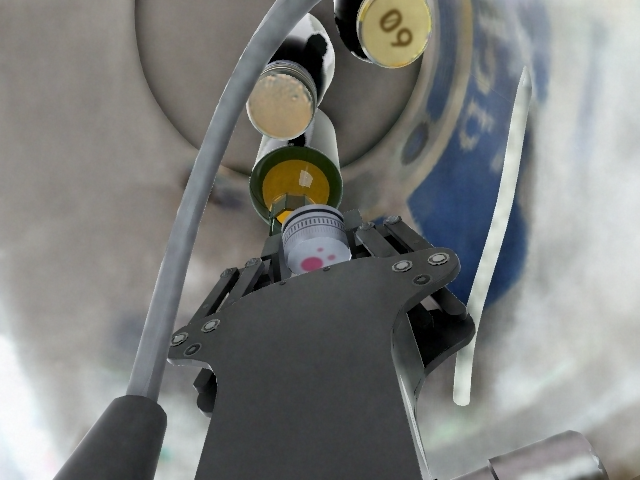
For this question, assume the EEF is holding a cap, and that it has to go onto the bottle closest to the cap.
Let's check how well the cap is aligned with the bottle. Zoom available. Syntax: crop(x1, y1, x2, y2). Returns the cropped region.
crop(220, 130, 370, 280)
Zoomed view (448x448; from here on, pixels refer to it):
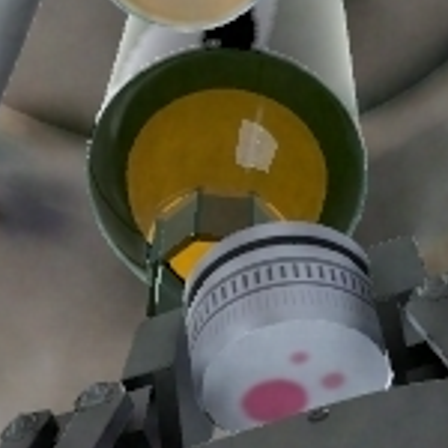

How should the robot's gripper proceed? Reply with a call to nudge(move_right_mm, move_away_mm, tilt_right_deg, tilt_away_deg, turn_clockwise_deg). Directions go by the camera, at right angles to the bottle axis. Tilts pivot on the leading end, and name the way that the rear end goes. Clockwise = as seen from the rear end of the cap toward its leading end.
nudge(-9.3, 3.9, -8, -11, 0)

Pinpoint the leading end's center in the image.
[280, 293]

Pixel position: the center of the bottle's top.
[218, 296]

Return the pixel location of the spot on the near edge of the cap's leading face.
[288, 220]

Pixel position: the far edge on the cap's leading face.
[272, 358]

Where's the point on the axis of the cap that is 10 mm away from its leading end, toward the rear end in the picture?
[288, 341]

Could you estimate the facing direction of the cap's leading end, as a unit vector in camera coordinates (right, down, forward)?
[-0.13, -0.72, 0.68]

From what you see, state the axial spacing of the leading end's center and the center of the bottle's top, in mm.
4

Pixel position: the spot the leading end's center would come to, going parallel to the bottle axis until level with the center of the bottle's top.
[280, 279]

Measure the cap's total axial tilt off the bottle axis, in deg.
14
